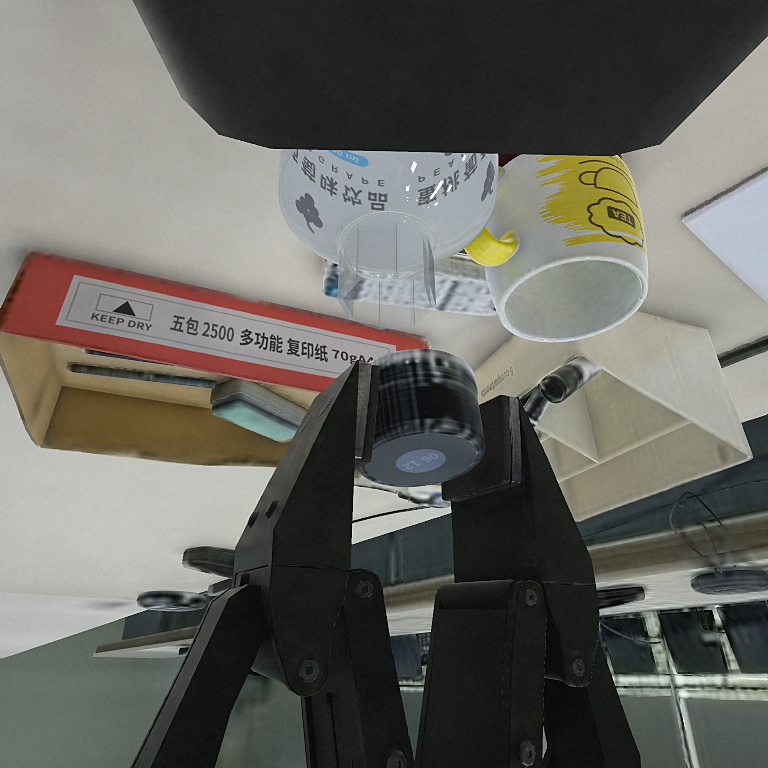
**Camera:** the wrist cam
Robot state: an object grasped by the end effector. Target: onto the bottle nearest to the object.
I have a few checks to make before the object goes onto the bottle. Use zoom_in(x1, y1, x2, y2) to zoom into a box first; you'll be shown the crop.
zoom_in(270, 200, 540, 470)
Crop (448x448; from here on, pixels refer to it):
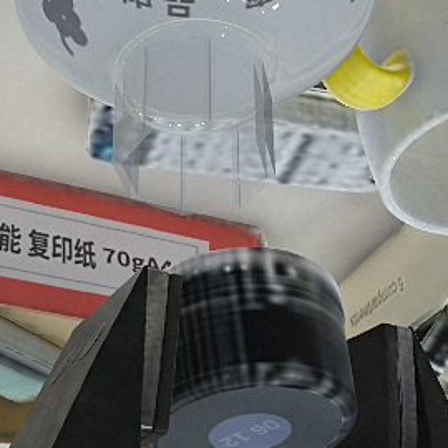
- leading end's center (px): (232, 311)
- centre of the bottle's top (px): (194, 171)
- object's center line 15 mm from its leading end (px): (245, 399)
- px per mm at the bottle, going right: 6.3
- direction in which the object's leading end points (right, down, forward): [-0.09, -0.82, 0.57]
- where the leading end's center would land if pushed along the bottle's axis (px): (229, 177)
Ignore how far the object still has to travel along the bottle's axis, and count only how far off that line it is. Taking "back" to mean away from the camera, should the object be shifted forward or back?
forward
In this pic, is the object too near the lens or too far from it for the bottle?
Too far
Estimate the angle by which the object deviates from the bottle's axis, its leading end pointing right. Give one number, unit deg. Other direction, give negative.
-5
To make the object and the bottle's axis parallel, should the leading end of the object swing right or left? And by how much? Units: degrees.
5° right
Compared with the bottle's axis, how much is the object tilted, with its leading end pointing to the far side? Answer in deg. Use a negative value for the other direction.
7
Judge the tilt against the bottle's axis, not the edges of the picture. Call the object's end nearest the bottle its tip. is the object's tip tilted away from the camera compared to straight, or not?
yes
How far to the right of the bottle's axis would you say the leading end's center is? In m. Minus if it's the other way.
0.0056
